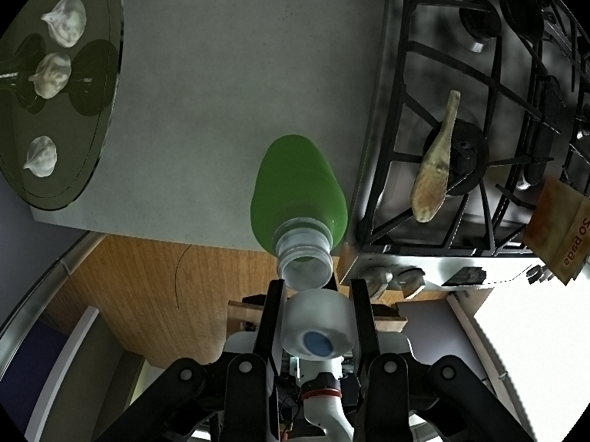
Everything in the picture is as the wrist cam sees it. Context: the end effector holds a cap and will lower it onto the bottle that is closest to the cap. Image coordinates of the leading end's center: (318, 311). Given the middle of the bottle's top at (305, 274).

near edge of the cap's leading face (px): (316, 288)
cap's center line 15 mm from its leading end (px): (318, 341)
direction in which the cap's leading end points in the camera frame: [0.07, -0.50, 0.87]
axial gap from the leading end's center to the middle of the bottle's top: 19 mm
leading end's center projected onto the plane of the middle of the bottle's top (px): (314, 282)
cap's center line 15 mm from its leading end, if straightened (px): (322, 340)

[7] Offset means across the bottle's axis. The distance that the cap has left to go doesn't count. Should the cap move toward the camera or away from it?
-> toward

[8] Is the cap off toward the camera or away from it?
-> away

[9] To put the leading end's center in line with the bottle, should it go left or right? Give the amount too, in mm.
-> left, 4 mm

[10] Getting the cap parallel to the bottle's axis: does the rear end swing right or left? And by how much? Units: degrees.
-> right, 6°

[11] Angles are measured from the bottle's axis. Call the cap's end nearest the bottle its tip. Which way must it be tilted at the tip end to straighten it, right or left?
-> left
